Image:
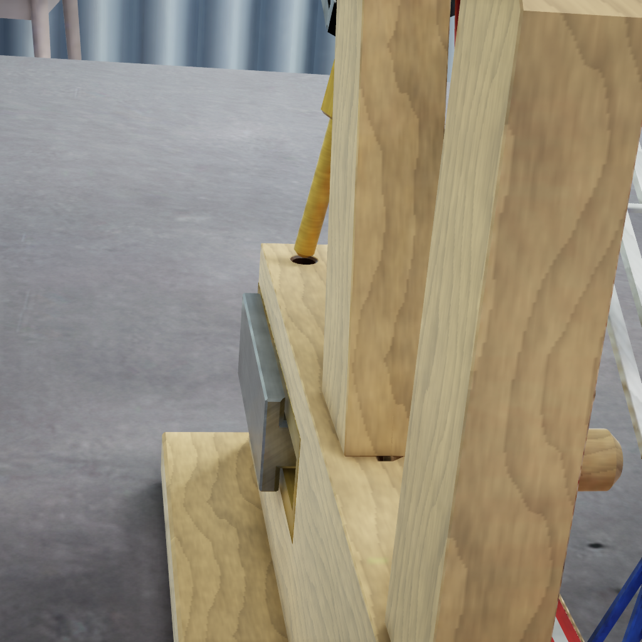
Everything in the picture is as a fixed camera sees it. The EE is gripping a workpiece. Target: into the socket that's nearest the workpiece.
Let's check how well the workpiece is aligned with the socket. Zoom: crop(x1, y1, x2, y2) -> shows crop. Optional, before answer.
crop(230, 170, 360, 300)
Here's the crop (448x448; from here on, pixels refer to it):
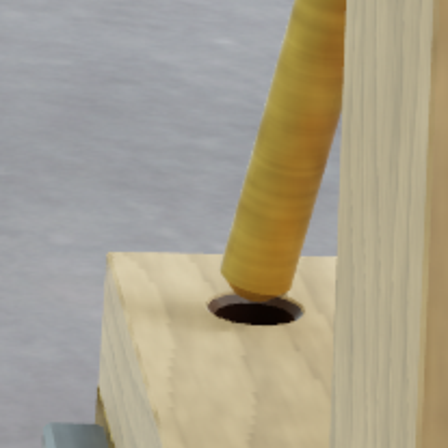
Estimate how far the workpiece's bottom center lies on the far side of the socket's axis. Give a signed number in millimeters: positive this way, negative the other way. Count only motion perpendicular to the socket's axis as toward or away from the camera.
-3
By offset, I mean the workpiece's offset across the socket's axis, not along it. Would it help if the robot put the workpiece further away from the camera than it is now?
Yes
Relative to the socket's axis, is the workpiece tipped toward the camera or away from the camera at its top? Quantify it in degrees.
Toward, 5°
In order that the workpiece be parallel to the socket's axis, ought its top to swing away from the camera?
Yes
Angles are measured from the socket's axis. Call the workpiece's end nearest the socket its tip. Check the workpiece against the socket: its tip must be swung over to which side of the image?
Right
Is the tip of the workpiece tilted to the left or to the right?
The tip is tilted to the left.
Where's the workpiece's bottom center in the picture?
[251, 292]
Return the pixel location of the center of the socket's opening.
[255, 308]
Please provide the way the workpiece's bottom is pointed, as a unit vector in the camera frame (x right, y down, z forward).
[-0.25, 0.85, 0.45]
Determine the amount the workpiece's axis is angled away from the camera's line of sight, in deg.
65°
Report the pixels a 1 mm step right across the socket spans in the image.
12.3
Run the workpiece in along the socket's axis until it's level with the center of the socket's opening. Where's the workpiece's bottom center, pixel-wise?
[249, 320]
